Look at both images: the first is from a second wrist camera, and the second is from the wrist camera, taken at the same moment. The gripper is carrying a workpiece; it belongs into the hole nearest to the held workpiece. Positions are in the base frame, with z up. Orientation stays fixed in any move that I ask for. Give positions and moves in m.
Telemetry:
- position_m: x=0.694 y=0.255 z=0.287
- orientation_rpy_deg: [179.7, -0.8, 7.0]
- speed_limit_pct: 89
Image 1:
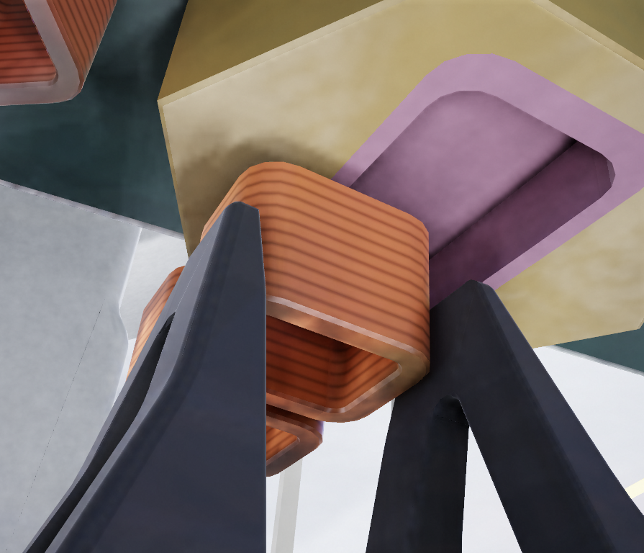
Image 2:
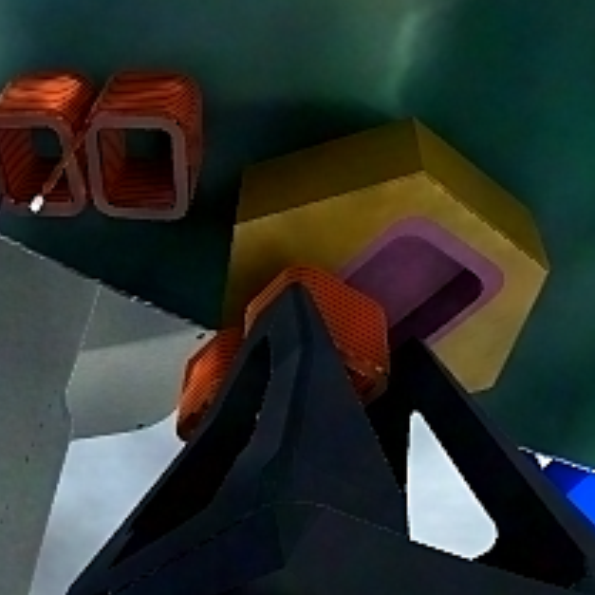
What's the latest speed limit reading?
89%
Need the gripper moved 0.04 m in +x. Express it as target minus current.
x=0.040 y=0.000 z=0.000
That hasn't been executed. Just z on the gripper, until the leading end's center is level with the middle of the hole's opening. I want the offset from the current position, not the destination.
x=0.000 y=0.000 z=-0.008
